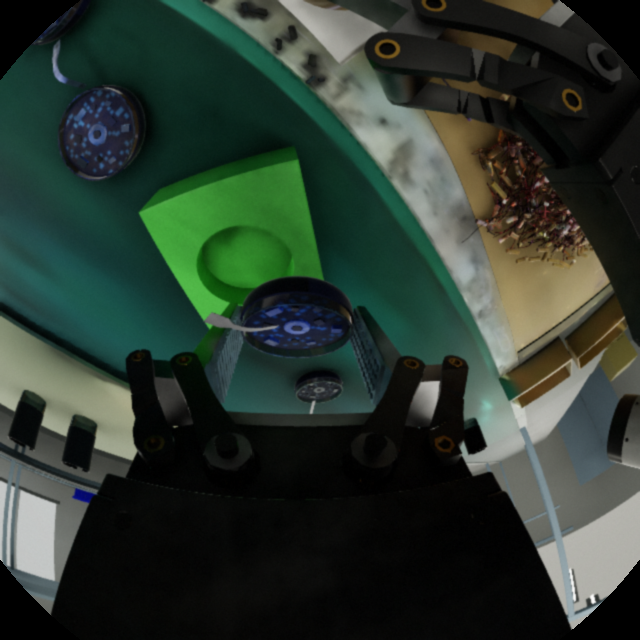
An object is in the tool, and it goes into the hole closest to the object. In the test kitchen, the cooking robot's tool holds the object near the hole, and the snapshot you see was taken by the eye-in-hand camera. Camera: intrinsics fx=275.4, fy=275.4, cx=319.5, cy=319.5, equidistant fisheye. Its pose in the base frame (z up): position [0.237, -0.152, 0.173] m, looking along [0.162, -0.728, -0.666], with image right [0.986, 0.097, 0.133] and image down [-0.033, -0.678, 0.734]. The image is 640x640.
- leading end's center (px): (297, 306)
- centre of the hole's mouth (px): (244, 269)
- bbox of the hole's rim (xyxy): [196, 225, 294, 304]
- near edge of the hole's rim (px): (242, 225)
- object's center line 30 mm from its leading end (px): (296, 351)
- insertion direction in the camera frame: [-0.13, -0.73, 0.67]
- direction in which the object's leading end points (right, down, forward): [-0.03, -0.85, 0.52]
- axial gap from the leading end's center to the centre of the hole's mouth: 32 mm
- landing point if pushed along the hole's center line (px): (293, 273)
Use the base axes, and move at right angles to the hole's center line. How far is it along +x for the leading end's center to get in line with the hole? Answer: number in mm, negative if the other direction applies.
-33
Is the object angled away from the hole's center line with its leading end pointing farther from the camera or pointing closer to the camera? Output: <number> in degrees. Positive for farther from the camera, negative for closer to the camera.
-12
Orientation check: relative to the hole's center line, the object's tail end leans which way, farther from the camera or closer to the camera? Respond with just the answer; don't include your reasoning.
farther
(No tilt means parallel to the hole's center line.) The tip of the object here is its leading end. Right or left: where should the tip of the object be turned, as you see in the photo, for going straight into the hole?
left
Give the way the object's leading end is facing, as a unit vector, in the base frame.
[0.08, 0.20, -0.98]
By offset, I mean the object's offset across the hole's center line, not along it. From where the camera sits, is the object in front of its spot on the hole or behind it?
behind
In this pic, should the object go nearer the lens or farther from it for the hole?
Nearer
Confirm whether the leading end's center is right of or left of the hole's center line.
right
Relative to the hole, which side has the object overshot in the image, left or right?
Right
